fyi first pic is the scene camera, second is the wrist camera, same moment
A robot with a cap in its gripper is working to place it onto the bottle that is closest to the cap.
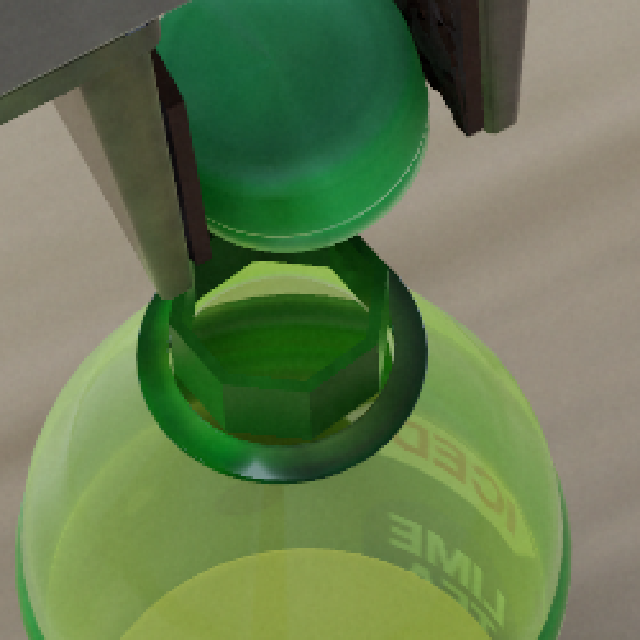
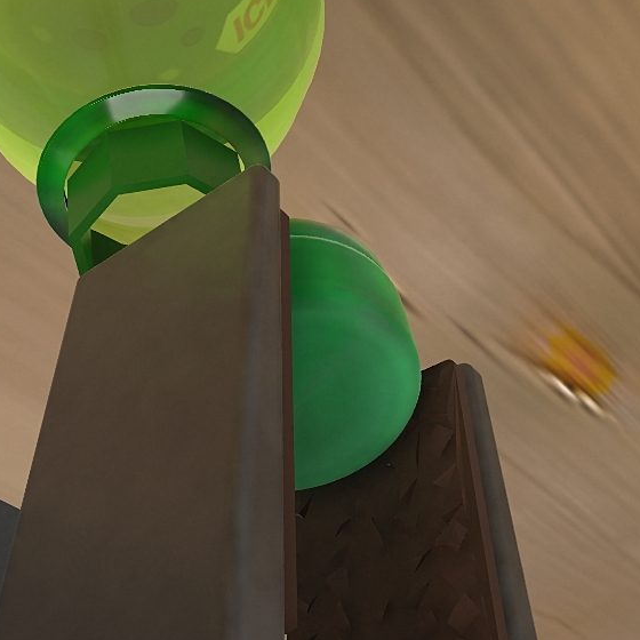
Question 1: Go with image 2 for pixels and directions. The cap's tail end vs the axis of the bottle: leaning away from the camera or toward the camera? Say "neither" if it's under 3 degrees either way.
Toward

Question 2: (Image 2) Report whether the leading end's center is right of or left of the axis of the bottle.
Right

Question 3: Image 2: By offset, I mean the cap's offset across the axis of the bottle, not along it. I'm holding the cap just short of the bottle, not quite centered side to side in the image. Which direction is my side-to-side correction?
Leftward.
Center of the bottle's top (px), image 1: (278, 294)
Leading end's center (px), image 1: (295, 135)
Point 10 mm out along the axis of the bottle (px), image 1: (276, 250)
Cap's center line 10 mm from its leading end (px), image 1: (281, 87)
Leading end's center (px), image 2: (273, 319)
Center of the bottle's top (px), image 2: (164, 250)
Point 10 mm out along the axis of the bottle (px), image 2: (171, 304)
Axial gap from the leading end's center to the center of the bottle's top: 14.6 mm
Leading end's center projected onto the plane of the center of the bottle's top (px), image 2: (255, 239)
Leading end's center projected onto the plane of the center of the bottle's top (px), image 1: (298, 201)

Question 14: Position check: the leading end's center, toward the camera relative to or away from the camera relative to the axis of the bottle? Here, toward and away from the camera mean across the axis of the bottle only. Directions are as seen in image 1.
Away

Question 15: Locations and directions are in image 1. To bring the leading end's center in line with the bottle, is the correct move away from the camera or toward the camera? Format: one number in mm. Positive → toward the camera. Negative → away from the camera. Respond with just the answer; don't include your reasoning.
+11.5
